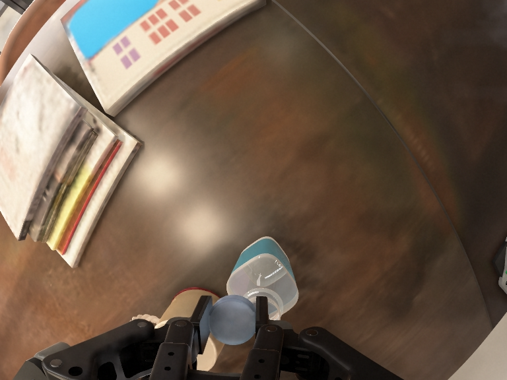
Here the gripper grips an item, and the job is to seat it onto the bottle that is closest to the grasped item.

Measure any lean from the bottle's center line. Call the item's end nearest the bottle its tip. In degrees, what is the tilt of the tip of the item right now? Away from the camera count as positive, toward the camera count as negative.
+15°

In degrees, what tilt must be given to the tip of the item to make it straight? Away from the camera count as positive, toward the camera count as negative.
-15°

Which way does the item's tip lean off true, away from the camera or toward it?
Away

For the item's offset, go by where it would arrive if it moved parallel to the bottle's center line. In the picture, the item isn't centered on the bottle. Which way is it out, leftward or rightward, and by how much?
Leftward, 17.3 mm
